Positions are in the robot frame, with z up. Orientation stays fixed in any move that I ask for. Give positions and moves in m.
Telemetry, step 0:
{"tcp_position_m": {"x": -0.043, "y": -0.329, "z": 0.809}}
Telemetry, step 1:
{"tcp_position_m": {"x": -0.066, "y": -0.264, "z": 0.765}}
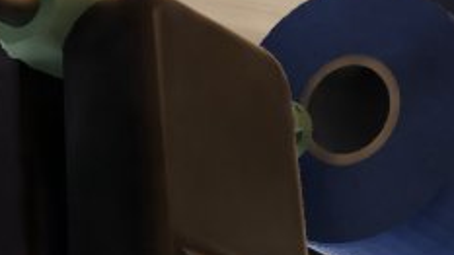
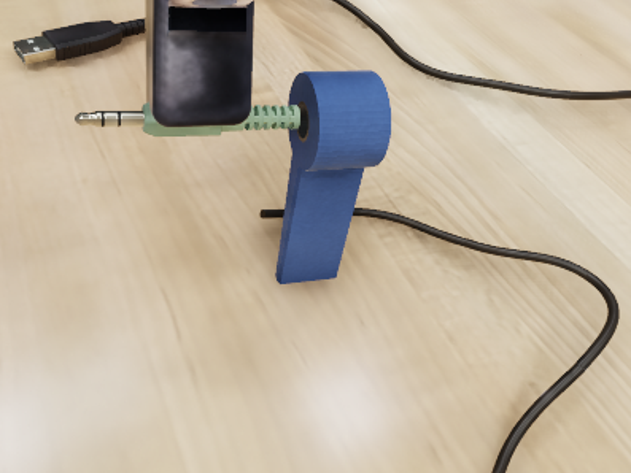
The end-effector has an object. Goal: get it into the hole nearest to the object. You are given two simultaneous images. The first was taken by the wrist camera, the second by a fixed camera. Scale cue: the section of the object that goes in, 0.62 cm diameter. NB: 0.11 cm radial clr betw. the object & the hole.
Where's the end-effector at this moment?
{"x": -0.066, "y": -0.264, "z": 0.765}
